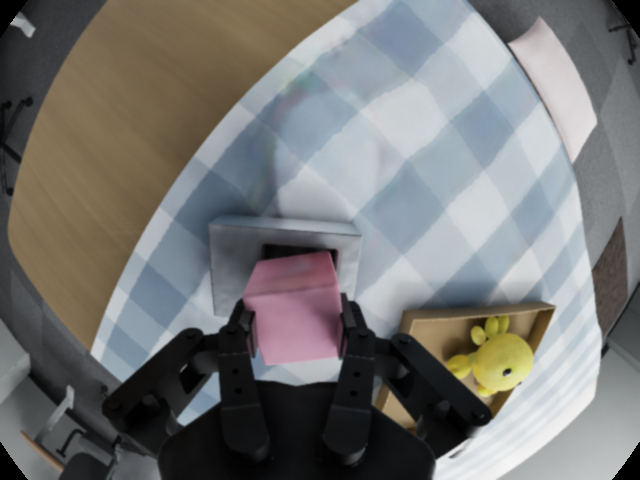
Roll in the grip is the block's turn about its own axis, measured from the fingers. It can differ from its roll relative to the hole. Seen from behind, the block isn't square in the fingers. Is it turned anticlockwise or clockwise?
anticlockwise

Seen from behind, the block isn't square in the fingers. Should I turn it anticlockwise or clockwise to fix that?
clockwise

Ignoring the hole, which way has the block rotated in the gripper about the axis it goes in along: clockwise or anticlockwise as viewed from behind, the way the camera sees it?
anticlockwise

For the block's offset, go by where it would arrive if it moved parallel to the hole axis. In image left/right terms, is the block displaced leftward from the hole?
No

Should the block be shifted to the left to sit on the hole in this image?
Yes

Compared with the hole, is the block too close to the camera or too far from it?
Too far

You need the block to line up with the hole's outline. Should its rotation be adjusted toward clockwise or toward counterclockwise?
It should be adjusted toward clockwise.
